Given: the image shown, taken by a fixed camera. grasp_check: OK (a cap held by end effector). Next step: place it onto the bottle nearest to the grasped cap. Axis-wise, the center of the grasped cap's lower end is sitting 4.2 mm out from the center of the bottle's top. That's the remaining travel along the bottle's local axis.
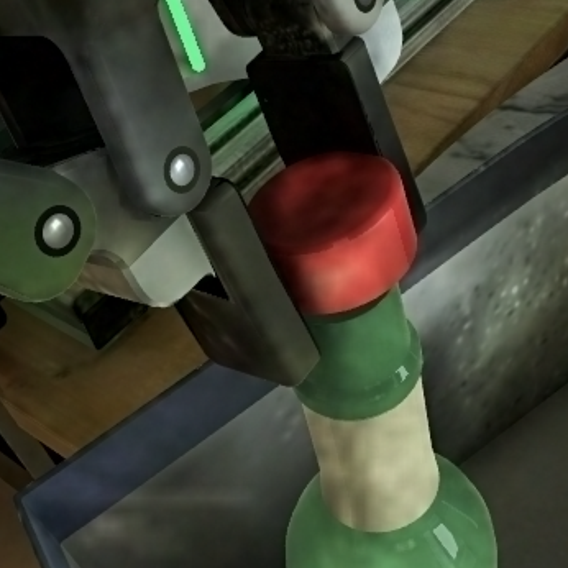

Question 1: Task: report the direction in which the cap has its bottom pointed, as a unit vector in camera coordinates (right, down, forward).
[0.29, 0.72, 0.63]

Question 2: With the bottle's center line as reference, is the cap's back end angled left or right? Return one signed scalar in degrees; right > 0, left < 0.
-4

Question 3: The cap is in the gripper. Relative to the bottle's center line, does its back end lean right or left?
left

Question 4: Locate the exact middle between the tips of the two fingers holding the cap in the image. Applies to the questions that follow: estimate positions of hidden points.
[322, 294]

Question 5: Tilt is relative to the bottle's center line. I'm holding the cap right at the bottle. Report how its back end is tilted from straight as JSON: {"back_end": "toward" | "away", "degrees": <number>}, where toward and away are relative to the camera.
{"back_end": "away", "degrees": 3}

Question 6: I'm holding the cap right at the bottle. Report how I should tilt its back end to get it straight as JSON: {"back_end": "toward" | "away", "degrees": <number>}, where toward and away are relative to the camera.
{"back_end": "toward", "degrees": 3}

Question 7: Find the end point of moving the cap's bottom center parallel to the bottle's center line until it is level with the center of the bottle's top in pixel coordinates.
[345, 276]

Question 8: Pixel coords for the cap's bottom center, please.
[340, 258]

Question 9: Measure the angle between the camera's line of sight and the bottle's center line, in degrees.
48°

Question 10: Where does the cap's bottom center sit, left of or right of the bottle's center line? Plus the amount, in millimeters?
right, 2 mm

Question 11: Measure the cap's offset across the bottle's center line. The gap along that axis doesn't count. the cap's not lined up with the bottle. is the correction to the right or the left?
to the left

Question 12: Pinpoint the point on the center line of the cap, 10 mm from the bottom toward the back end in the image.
[323, 212]

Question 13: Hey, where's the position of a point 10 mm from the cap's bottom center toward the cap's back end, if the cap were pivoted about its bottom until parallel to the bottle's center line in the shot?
[328, 212]

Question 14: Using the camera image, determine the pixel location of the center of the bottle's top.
[333, 278]
